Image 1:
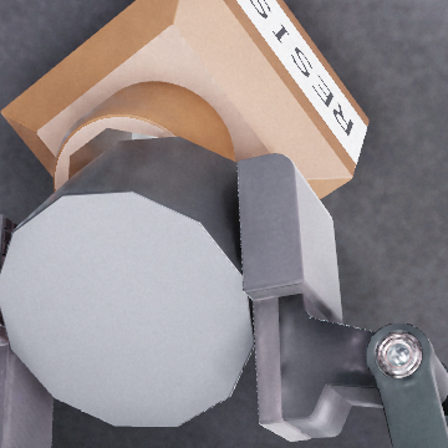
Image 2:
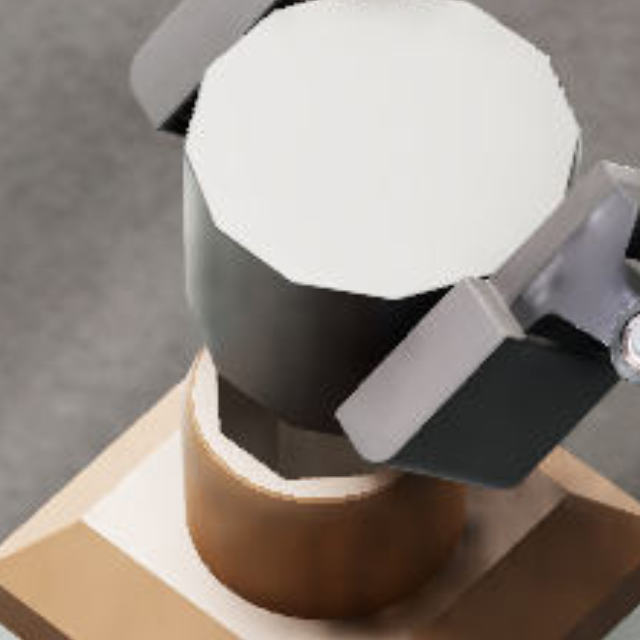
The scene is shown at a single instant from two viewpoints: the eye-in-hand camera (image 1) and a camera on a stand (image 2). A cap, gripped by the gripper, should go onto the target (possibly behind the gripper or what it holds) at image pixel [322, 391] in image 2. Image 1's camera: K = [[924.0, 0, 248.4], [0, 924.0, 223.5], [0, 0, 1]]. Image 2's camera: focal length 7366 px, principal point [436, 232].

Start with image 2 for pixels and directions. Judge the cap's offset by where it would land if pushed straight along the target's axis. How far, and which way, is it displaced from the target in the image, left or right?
5 mm right
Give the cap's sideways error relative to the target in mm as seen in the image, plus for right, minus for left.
+5 mm
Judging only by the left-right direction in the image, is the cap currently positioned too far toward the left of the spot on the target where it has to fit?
No
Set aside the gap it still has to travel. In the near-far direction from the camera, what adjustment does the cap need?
Move it nearer the camera.
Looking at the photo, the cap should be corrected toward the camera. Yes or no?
Yes
